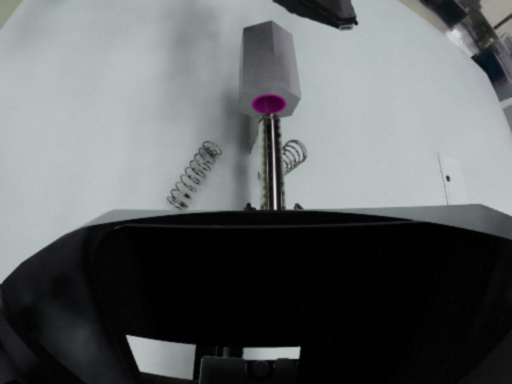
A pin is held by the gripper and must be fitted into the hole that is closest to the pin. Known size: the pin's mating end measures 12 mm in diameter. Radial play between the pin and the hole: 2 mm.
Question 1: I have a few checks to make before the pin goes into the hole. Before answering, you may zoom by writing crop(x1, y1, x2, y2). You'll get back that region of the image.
crop(180, 50, 330, 200)
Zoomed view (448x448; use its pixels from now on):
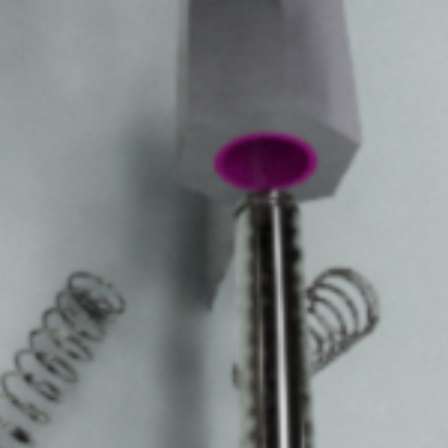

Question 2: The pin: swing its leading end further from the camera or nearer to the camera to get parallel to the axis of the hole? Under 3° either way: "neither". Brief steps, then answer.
If it were straight, the pin would be seen about 58° from end-on
It's seen about 53° from end-on
Its tail end leans 58 - 53 = 5° nearer to the camera, so its leading end points further from the camera
Answer: nearer

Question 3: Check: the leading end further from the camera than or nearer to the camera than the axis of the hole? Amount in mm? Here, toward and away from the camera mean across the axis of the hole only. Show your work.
Leading end at (267, 207), hole at (265, 163)
Gap along the axis ≈ 7.2 mm
Pushed straight in, it lands at (266, 174)
Its miss has a component of 11.5 px further from the camera
Scale that way ≈ 3.03 px/mm
Offset = 11.5 / 3.03 = 3.8 mm
Answer: 3.8 mm further
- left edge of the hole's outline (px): (221, 165)
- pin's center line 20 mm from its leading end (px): (271, 301)
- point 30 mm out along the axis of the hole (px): (272, 311)
